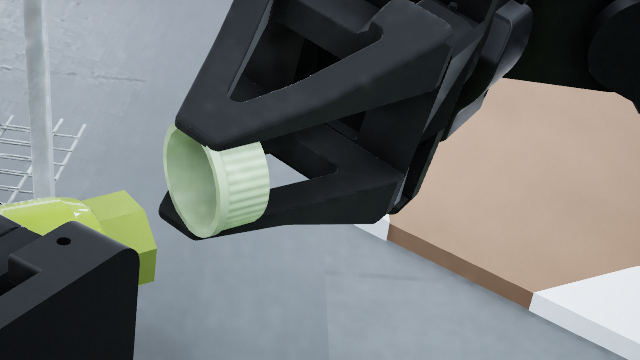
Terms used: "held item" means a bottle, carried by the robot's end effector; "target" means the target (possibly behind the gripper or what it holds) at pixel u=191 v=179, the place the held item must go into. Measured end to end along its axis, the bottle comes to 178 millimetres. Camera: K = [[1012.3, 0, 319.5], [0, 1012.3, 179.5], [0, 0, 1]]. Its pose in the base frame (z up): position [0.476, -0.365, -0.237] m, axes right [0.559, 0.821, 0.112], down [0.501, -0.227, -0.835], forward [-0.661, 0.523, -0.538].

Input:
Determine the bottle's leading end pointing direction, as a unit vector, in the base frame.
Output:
[-0.07, 1.00, -0.05]
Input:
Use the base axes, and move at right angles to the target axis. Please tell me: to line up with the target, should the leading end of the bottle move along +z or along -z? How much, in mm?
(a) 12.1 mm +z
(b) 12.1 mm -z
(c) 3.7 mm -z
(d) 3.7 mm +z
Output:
a
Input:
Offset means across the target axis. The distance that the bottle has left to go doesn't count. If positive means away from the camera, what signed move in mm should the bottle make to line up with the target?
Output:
-5.3 mm
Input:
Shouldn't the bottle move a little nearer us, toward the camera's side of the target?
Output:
Yes
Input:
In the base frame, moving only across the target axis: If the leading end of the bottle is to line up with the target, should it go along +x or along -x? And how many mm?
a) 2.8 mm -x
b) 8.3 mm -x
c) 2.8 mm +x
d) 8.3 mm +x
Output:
a
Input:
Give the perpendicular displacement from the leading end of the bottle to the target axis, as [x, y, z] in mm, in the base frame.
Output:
[-2.8, 0.0, 12.1]
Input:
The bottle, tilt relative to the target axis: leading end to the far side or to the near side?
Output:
Far side
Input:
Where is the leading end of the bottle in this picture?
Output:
(131, 239)
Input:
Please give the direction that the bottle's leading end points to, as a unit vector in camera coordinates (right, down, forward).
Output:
[0.78, -0.22, 0.59]
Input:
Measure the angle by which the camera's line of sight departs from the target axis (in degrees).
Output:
65°
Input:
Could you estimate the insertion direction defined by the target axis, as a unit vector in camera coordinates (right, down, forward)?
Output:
[0.82, -0.23, 0.52]
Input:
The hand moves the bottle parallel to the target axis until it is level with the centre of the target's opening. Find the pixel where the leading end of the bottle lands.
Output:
(194, 221)
